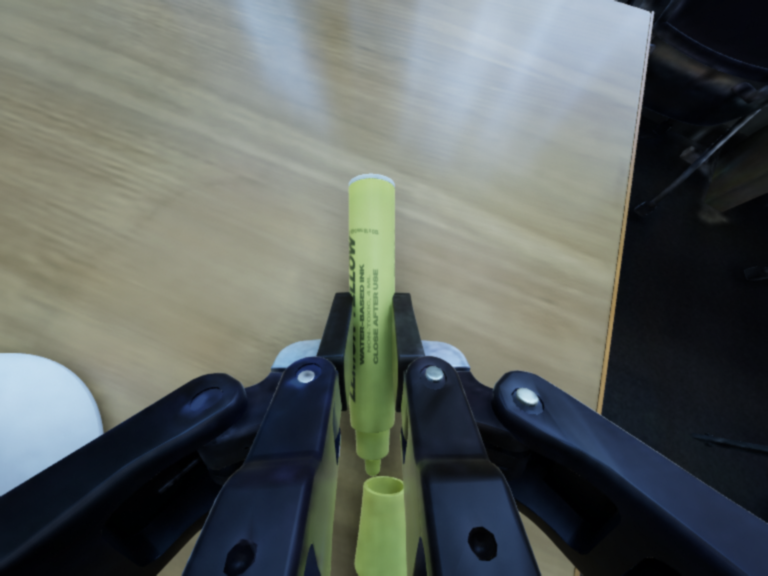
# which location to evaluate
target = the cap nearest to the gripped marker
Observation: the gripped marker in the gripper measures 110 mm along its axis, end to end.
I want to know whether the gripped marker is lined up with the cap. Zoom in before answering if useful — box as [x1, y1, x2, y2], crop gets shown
[300, 370, 450, 520]
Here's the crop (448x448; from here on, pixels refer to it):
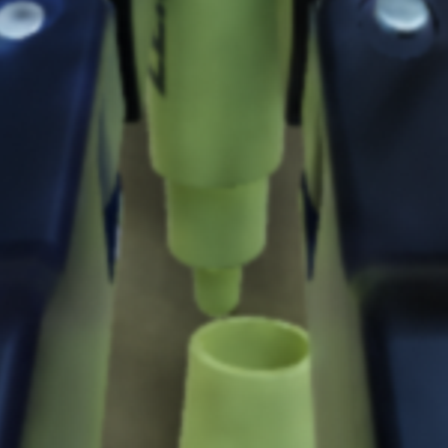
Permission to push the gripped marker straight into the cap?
No. Swing the gripped marker's rear end 3° right and 13° away from the camera, pivoting on its leading end. Move the gripped marker 4.8 mm right. Then guide it straight in.
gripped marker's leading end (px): (217, 318)
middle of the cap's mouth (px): (255, 343)
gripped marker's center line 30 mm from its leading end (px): (216, 67)
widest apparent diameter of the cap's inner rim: 108 px
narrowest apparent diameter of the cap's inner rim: 49 px
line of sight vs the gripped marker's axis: 58°
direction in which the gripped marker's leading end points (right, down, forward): [0.01, 1.00, -0.07]
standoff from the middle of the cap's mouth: 2.5 mm
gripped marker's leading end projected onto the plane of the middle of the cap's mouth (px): (216, 341)
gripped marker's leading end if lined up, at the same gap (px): (256, 320)
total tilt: 13°
